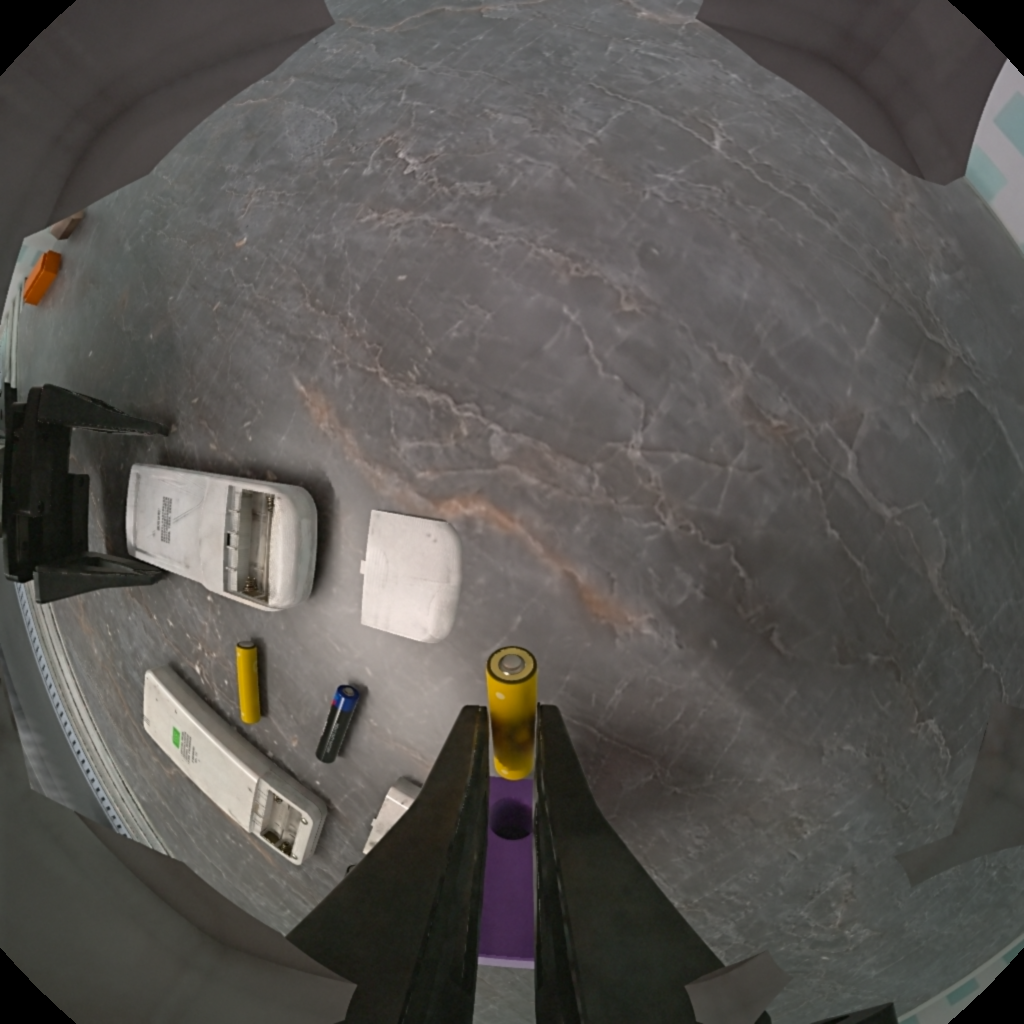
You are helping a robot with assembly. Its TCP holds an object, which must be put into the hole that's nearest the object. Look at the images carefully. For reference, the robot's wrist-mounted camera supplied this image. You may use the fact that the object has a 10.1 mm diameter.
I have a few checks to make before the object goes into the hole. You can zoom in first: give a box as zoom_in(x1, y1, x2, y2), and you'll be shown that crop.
zoom_in(360, 660, 580, 880)
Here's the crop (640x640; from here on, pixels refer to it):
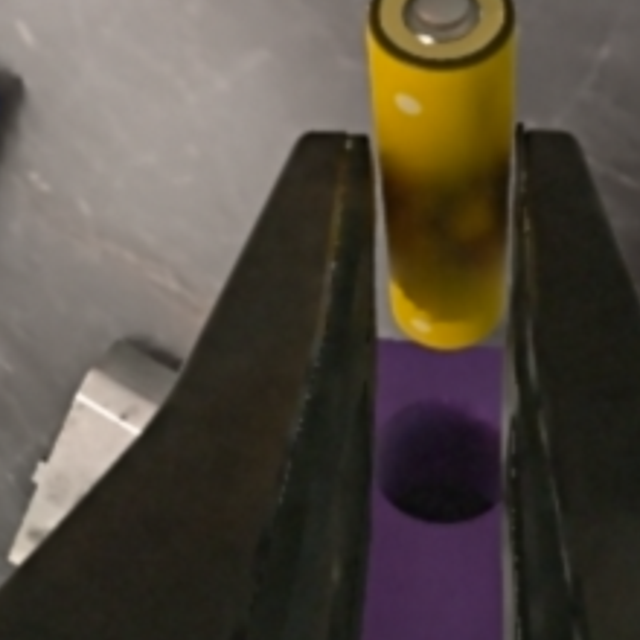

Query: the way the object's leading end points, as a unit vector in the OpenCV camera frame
[0.01, 0.86, 0.51]

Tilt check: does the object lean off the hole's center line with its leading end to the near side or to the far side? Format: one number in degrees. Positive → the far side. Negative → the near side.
1

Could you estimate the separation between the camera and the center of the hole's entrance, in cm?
14.7 cm

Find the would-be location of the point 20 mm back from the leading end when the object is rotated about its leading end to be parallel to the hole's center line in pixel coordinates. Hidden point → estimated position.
[451, 187]

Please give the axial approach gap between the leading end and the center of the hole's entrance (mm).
24.9

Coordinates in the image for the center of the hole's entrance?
[444, 459]

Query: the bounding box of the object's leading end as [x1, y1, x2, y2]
[392, 260, 504, 354]

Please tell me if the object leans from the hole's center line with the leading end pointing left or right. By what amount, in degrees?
1° right

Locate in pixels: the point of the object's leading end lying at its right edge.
[505, 306]

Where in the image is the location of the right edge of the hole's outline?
[518, 459]

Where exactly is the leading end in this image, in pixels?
[448, 306]

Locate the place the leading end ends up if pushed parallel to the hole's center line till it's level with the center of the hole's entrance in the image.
[446, 415]

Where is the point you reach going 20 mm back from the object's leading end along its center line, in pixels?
[445, 191]

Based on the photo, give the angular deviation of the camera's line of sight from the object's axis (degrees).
28

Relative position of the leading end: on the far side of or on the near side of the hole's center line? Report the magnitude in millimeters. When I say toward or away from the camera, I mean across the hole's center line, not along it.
5.2 mm to the far side

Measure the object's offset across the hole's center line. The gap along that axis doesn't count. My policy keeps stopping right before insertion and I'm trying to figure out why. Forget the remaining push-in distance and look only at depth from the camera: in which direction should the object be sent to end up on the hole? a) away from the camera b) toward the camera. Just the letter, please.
b
